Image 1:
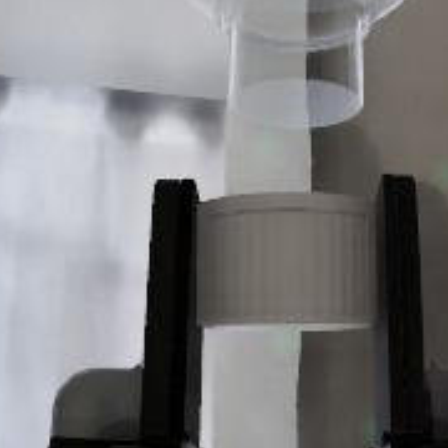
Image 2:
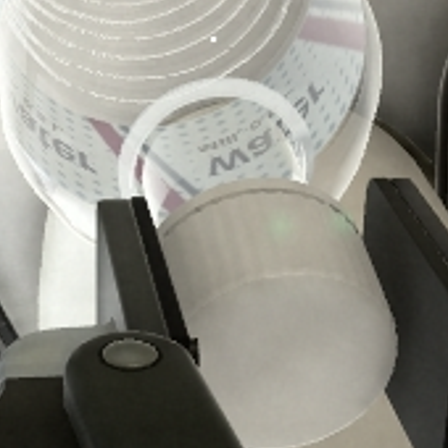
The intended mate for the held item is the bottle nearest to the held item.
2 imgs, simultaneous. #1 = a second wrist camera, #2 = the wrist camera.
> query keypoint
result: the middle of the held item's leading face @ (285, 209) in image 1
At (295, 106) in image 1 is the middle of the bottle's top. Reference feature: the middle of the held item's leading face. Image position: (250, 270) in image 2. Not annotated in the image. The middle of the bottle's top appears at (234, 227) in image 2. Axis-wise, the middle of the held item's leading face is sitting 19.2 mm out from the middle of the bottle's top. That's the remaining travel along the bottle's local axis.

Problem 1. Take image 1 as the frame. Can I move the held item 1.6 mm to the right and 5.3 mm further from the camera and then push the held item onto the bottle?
No. Tilt the held item's back end 5° nearer to the camera, pivoting on its leading end. Then make that move, and guide it straight on.
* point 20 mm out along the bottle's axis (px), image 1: (295, 223)
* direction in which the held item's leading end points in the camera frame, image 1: [-0.01, -0.93, 0.37]
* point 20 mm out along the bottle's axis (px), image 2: (262, 309)
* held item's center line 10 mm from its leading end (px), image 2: (266, 322)
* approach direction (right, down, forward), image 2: [-0.06, -0.50, 0.86]
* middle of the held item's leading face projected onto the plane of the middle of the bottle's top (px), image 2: (225, 194)
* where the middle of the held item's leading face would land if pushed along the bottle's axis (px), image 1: (285, 93)
